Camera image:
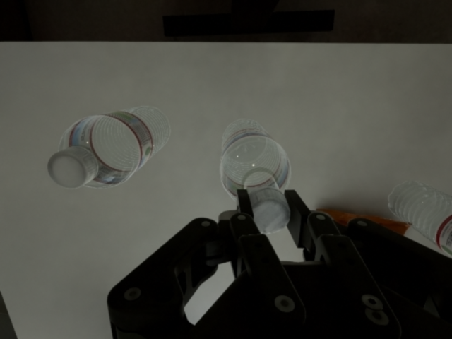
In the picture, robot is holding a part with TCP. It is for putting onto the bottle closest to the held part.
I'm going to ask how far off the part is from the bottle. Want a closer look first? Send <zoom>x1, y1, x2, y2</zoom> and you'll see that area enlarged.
<zoom>200, 130, 310, 240</zoom>
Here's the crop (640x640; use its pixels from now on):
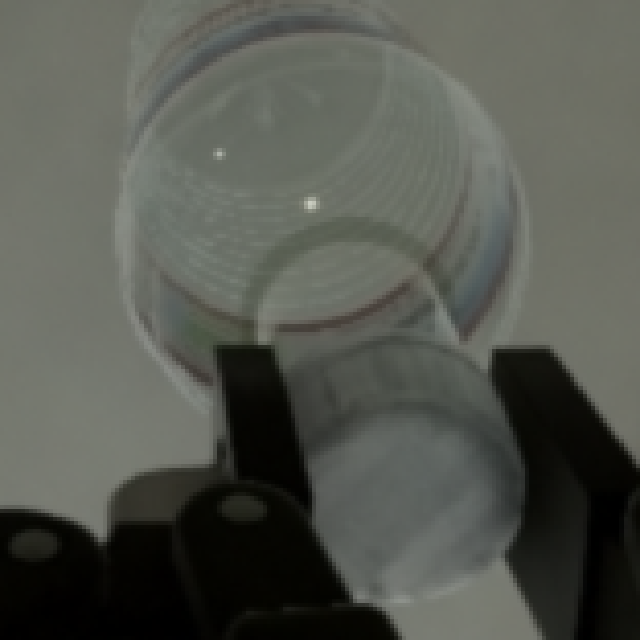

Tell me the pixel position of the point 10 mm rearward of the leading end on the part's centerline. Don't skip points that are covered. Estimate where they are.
[395, 483]

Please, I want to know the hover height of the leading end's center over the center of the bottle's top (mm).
24.8 mm

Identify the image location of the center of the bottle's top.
[349, 326]

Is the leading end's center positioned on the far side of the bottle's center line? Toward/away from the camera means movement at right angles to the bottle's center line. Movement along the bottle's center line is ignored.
Yes

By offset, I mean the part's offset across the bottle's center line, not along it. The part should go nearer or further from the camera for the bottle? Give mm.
Nearer, 3.2 mm.

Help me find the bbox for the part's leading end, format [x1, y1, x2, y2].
[261, 328, 501, 528]

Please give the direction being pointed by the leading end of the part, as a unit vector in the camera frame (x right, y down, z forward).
[-0.02, -0.45, 0.90]

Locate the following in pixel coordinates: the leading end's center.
[380, 432]

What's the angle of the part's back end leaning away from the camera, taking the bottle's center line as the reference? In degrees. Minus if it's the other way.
8

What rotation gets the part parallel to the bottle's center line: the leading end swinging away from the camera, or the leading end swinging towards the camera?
Away

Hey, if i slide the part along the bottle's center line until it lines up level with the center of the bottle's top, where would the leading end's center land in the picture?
[352, 349]
